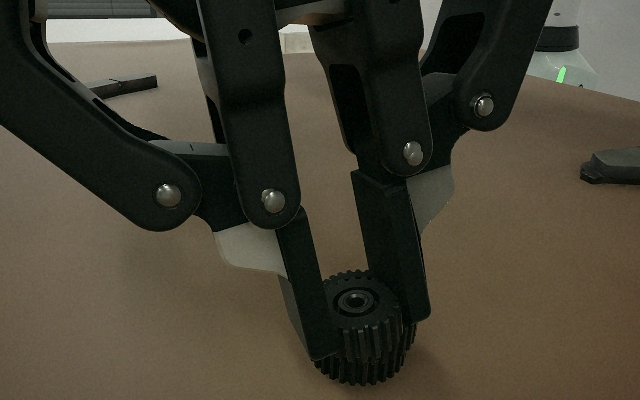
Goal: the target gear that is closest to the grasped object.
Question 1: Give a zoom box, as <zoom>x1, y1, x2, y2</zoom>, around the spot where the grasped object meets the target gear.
<zoom>250, 150, 500, 400</zoom>
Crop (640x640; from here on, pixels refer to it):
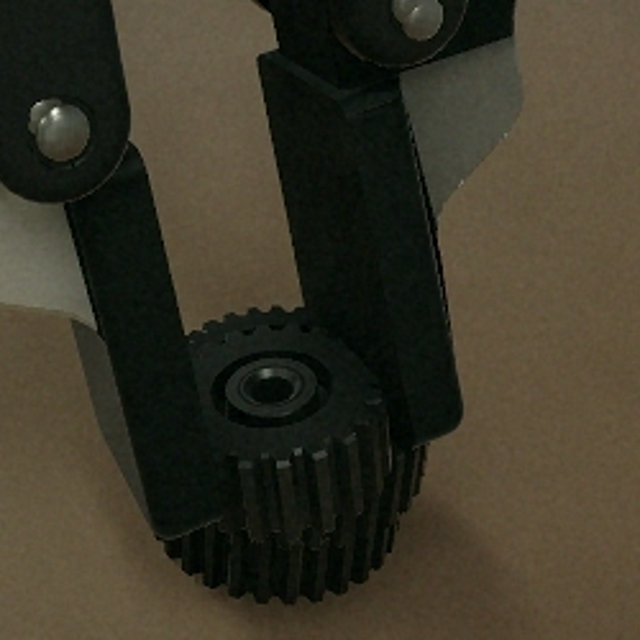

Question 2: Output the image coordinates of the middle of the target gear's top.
(296,380)

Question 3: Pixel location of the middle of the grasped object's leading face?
(281,462)

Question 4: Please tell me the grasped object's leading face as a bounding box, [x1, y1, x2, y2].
[175, 392, 391, 543]

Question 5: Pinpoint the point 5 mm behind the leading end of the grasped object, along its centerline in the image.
(276,423)

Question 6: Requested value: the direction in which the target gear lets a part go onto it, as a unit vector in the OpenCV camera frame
[-0.02, 0.90, 0.44]

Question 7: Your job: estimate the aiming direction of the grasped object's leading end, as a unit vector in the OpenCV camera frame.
[0.15, 0.90, 0.41]

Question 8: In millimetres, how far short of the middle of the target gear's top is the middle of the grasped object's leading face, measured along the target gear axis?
5.3 mm

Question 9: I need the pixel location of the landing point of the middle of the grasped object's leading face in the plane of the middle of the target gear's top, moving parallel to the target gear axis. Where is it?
(278,500)

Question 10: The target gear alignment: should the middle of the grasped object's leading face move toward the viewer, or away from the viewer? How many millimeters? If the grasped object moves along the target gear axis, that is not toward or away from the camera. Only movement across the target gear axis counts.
Away, 20.0 mm

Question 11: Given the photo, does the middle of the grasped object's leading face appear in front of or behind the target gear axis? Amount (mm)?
In front, 20.0 mm

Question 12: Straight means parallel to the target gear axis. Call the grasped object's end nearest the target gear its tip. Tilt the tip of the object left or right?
Left

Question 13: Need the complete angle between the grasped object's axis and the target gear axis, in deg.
10°
